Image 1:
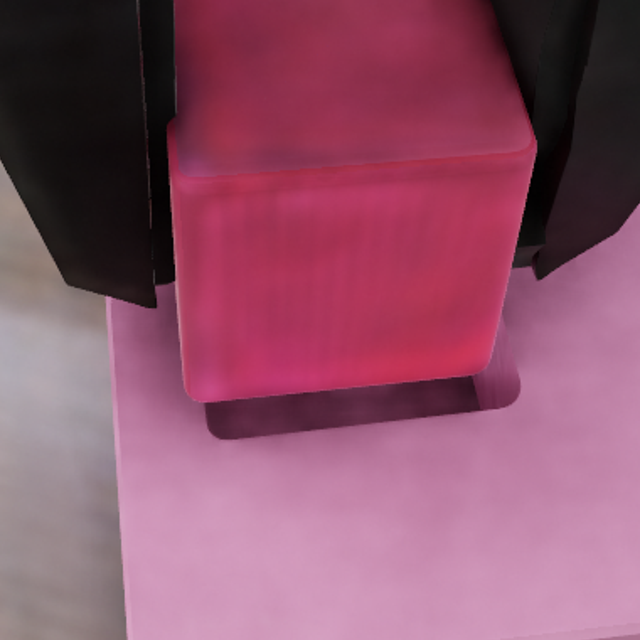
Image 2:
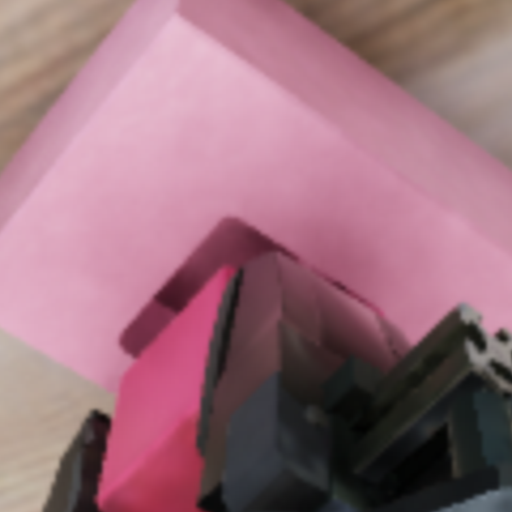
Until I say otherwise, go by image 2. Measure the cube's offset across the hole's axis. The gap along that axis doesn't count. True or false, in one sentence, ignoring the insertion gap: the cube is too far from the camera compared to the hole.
True, it is too far from the camera.
